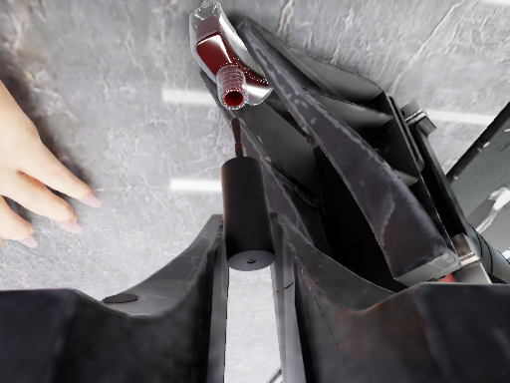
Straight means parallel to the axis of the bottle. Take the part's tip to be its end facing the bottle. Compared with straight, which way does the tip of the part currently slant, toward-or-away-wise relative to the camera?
Toward the camera
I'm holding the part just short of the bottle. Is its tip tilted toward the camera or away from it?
Toward the camera.
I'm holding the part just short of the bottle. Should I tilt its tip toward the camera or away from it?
Away from the camera.
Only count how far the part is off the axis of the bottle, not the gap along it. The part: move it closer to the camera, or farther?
Closer
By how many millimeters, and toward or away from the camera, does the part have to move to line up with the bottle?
4.8 mm toward the camera.
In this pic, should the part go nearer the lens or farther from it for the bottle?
Nearer
